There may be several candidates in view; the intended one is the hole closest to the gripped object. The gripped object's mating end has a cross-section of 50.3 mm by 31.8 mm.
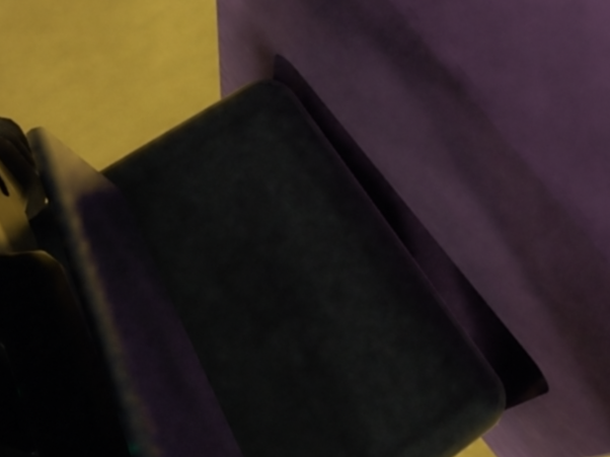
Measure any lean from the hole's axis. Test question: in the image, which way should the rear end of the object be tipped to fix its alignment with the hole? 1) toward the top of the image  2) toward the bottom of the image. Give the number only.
2

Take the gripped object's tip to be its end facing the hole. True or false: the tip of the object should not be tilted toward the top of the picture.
False
